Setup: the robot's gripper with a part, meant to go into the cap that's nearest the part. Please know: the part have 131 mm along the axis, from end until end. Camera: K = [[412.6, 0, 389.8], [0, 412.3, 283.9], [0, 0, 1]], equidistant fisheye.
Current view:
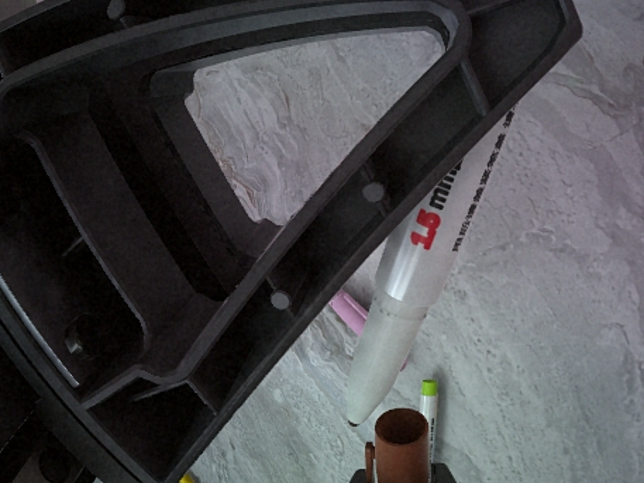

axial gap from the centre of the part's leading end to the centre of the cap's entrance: 0.0029 m
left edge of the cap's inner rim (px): (377, 428)
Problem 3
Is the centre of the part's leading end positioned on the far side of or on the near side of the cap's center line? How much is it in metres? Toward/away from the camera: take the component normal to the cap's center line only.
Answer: near side, 0.0015 m
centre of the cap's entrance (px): (401, 426)
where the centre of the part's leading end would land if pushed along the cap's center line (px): (354, 435)
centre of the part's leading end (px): (352, 425)
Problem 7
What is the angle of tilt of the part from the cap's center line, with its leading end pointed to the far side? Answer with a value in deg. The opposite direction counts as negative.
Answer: +2.4
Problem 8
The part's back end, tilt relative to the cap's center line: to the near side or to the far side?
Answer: near side
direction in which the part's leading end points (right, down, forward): [-0.30, 0.84, 0.46]
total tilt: 19.7 degrees
